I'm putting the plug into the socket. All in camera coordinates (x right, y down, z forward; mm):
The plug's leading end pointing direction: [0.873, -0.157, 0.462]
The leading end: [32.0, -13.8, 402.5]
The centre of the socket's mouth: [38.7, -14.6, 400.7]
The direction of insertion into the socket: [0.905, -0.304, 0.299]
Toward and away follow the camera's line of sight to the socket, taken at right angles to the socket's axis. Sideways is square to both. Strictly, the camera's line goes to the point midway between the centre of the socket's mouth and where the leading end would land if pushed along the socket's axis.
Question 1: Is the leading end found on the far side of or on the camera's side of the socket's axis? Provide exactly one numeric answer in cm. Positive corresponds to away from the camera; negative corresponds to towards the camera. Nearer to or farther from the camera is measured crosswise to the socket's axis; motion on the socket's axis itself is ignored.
0.36
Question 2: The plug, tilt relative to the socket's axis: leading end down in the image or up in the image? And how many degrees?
Down, 7 deg
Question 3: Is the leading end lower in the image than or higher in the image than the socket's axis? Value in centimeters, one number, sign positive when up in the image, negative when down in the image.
0.13
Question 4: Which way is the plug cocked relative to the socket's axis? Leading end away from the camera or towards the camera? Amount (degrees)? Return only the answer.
Away, 10 deg
